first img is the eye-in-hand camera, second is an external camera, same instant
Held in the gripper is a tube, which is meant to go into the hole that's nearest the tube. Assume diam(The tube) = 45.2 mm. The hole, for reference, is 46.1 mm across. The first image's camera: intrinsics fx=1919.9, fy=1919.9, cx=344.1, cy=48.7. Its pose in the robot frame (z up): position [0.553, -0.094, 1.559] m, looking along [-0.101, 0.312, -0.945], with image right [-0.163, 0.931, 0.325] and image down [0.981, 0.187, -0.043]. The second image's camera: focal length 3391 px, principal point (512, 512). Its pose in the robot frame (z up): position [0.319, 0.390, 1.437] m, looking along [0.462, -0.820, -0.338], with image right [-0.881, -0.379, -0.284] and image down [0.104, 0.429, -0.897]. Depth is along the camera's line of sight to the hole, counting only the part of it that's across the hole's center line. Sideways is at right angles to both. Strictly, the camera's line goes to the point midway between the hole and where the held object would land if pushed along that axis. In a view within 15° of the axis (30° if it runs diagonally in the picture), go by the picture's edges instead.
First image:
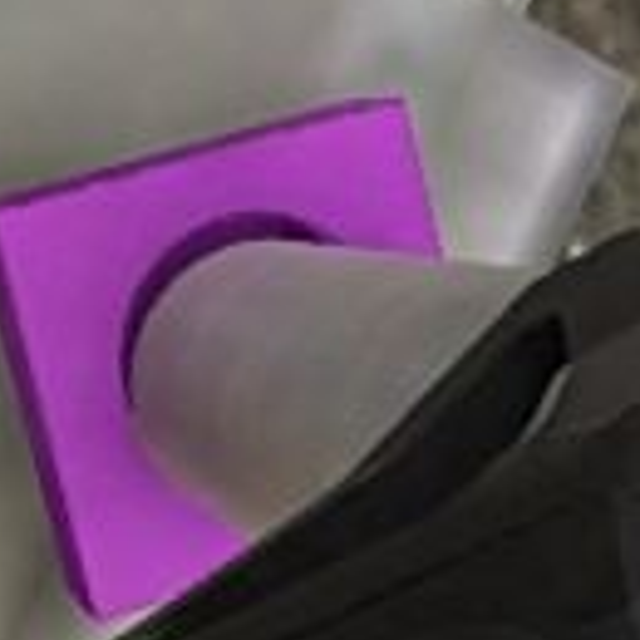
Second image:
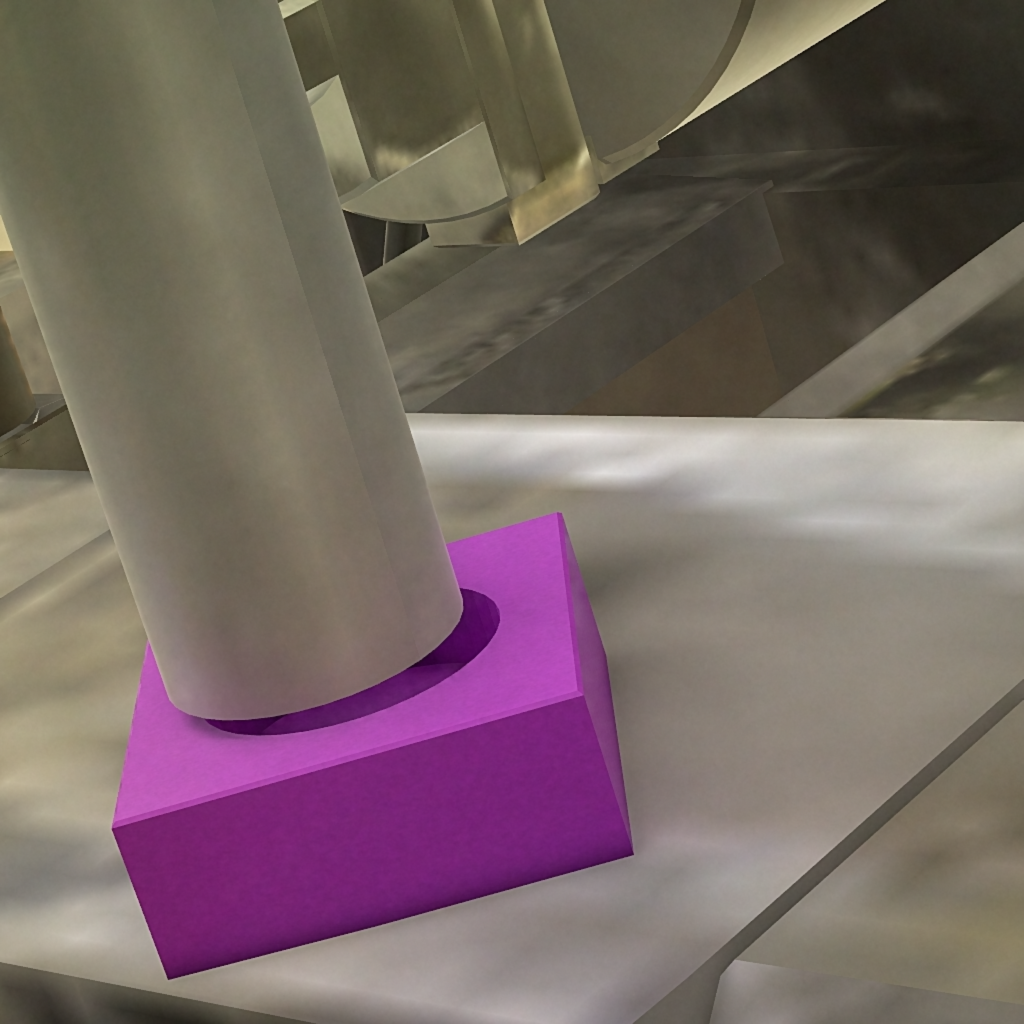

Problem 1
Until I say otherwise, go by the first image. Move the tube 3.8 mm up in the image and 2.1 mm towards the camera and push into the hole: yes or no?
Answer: Yes. It's already straight, so go ahead.
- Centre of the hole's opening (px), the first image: (259, 351)
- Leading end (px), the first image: (267, 380)
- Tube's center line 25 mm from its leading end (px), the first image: (317, 397)
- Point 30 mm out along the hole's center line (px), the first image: (316, 373)
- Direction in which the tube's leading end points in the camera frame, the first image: [-0.33, 0.06, 0.94]
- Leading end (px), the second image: (314, 644)
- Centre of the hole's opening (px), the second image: (349, 658)
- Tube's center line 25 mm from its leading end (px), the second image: (264, 491)
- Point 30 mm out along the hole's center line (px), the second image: (286, 474)
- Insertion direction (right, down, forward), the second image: [0.28, 0.90, 0.34]
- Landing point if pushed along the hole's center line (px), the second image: (321, 664)
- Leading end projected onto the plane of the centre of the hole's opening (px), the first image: (261, 378)
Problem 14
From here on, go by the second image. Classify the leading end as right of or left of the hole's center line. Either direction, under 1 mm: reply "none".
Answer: Left
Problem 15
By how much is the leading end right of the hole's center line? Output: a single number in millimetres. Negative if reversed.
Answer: -4.1
